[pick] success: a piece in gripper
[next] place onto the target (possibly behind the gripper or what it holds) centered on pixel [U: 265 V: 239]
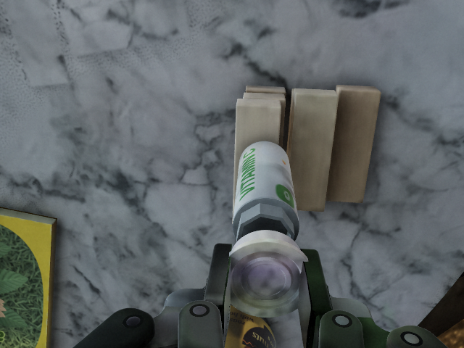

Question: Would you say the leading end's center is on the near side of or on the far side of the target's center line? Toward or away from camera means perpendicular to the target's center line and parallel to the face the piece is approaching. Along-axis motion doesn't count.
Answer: far side
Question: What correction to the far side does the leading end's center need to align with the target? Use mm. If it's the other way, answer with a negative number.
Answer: -5.2
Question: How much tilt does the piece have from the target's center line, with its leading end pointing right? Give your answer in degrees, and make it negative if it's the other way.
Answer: 0
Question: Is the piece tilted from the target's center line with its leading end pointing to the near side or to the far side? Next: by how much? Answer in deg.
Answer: 2° to the near side
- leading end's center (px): [265, 260]
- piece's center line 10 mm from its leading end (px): [266, 276]
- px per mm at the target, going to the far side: 2.1
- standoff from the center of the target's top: 7.2 mm
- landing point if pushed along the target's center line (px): [265, 250]
